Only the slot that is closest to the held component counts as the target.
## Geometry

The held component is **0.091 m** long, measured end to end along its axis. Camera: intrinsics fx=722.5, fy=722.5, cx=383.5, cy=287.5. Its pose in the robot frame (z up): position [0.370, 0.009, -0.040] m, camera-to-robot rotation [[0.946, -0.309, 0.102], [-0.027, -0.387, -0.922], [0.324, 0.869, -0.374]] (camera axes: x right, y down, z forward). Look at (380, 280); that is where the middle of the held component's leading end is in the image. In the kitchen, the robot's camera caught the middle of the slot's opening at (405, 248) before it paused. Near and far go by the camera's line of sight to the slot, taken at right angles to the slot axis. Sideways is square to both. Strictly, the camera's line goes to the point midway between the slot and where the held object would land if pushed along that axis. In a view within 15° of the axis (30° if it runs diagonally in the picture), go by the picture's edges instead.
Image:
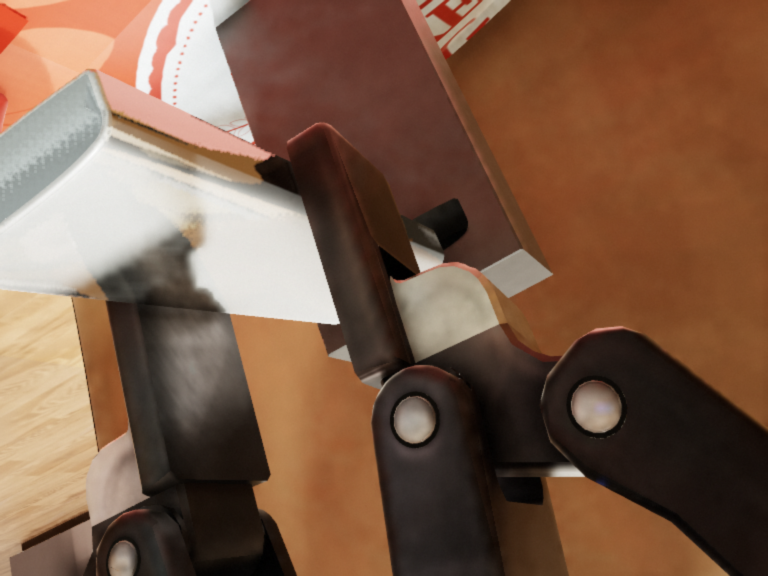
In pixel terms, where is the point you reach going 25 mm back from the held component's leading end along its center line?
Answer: (323, 265)
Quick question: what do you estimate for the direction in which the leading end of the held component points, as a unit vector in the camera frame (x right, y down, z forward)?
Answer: [0.42, 0.10, 0.90]
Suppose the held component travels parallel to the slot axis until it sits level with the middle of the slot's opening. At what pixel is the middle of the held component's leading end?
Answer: (401, 289)
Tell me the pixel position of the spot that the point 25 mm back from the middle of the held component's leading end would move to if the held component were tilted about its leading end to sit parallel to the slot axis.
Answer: (317, 251)
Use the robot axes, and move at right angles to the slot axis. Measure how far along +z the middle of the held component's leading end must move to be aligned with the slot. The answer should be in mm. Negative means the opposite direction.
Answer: -8.5
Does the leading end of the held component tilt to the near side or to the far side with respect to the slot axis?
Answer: far side
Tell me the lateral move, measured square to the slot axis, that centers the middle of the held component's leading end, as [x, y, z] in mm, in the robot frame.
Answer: [3.9, 2.0, -8.5]
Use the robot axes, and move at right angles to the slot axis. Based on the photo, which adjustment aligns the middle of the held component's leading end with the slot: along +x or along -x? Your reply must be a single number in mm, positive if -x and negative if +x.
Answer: -3.9
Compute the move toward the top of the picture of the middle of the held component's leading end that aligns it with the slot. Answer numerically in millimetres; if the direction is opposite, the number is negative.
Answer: 8.7
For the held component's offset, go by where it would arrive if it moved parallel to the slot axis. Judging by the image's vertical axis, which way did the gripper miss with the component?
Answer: Down
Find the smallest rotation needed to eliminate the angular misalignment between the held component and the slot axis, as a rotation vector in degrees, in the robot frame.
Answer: [-6, -3, 0]
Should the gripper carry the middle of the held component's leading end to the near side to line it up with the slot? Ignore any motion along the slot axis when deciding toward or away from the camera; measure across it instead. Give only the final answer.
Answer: no
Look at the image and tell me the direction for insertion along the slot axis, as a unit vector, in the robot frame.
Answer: [0.46, -0.89, 0.00]
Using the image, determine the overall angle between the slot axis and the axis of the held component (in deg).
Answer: 7
